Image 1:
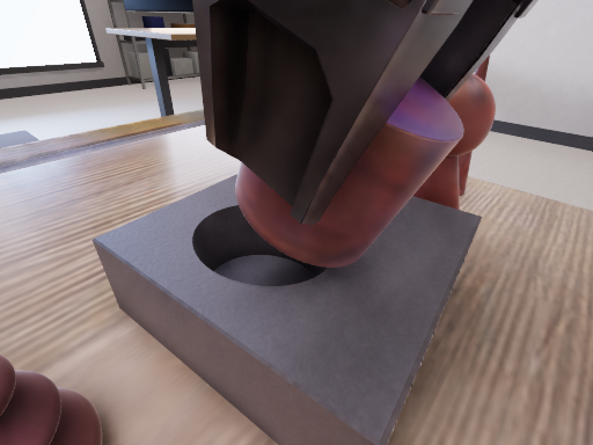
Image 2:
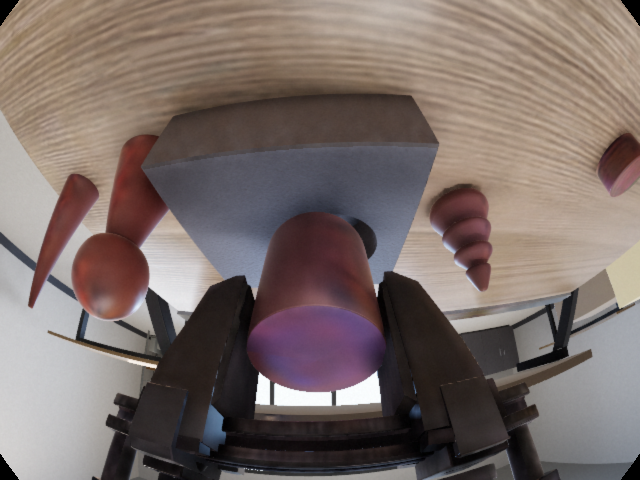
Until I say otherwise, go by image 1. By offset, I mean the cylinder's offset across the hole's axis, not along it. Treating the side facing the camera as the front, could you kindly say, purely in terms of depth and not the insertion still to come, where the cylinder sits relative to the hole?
In front of it

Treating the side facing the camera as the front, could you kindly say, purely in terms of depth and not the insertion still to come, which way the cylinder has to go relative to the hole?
Toward the back

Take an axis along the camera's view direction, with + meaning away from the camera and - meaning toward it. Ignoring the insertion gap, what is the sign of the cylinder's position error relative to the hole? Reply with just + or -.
-

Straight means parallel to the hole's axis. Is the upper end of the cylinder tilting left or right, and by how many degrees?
Right, 18 degrees

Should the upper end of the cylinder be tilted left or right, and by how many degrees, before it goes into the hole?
Left, 18 degrees

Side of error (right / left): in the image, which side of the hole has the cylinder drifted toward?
Right

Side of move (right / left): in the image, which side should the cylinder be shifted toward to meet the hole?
Left

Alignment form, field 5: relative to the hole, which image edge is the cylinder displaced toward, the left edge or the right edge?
Right edge

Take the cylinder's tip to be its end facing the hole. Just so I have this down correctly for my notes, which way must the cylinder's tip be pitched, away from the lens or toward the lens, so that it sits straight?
Toward

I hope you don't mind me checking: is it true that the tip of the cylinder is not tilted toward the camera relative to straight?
Yes
